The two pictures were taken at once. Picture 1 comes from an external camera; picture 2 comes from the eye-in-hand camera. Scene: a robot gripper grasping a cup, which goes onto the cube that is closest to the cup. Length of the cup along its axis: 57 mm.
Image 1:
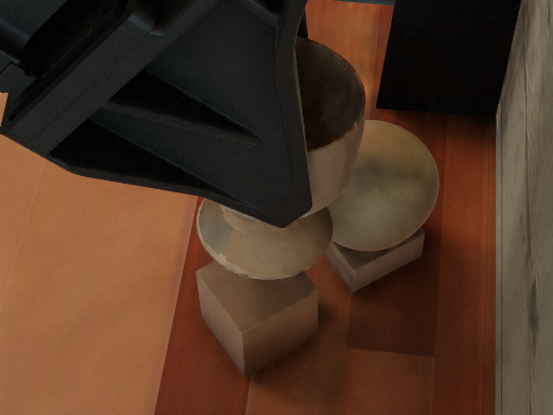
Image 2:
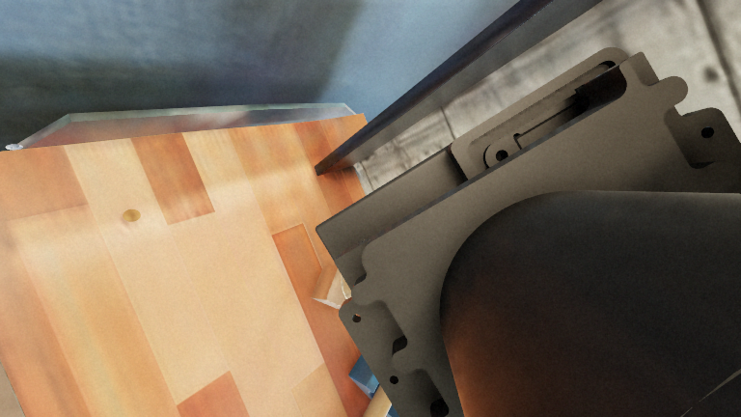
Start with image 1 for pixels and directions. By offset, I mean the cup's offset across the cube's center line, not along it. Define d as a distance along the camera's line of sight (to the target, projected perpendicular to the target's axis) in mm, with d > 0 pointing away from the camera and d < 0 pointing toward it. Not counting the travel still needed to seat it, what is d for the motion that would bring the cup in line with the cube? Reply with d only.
-4
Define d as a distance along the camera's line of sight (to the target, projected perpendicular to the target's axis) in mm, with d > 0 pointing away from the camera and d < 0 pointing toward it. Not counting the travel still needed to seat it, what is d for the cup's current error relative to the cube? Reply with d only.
4
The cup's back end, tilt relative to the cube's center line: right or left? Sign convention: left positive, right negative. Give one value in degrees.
-5
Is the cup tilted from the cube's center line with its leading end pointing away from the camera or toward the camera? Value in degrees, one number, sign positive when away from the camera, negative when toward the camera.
-5
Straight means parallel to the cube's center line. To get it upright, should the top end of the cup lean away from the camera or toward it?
toward
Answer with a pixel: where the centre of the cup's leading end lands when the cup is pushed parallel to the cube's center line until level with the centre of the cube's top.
(266, 268)
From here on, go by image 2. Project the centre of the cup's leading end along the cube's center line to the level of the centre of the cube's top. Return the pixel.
(347, 281)
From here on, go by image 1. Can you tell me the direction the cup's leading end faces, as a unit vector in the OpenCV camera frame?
[-0.07, 0.65, 0.76]
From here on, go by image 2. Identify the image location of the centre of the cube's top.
(346, 288)
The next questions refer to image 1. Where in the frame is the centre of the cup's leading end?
(264, 227)
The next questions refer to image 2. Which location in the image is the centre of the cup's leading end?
(363, 281)
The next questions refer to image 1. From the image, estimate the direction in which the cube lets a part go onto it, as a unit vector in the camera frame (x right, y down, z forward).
[0.02, 0.57, 0.82]
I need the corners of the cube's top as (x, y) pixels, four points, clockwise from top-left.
(194, 269), (271, 228), (319, 290), (239, 335)
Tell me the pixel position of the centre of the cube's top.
(256, 280)
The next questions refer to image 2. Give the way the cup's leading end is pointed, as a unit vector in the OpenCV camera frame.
[-0.59, 0.35, 0.73]
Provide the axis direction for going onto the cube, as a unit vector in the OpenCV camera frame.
[-0.58, 0.23, 0.78]
